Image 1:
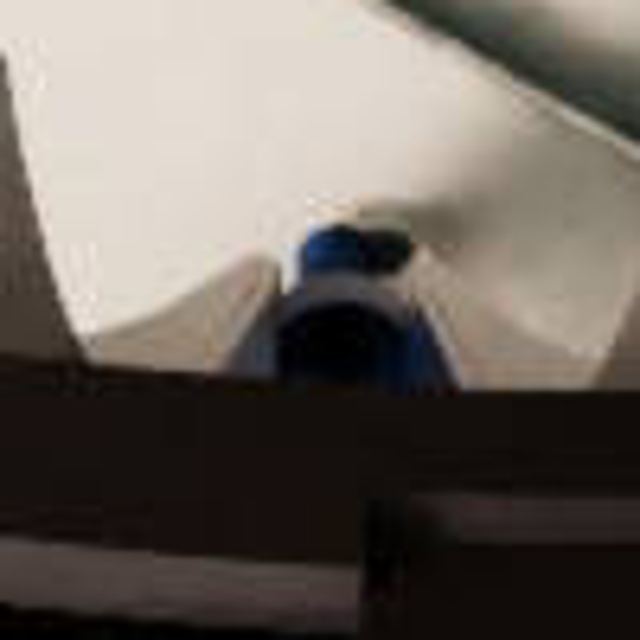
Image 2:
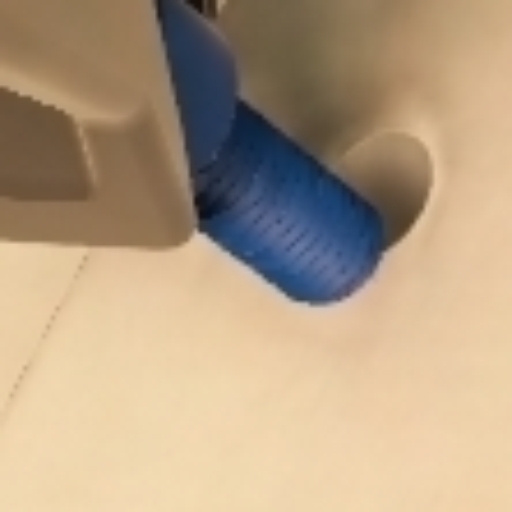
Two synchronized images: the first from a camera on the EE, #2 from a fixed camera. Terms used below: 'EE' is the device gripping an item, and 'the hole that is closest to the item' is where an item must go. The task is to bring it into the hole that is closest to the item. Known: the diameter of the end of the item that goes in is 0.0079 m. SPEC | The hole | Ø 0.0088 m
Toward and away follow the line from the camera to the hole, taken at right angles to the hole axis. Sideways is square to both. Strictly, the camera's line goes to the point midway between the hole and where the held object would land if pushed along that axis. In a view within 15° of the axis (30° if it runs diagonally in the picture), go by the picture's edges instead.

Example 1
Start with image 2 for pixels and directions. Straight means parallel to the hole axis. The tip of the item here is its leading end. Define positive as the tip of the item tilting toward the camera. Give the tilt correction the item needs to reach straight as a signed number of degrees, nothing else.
4

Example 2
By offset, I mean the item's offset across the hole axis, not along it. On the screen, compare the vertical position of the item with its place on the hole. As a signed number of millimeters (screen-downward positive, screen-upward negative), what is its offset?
+4.5 mm

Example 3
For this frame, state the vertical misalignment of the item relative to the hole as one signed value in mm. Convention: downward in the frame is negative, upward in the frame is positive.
-4.5 mm

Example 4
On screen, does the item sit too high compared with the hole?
No

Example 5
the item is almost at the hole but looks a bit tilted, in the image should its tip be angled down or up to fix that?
its tip should be angled up.
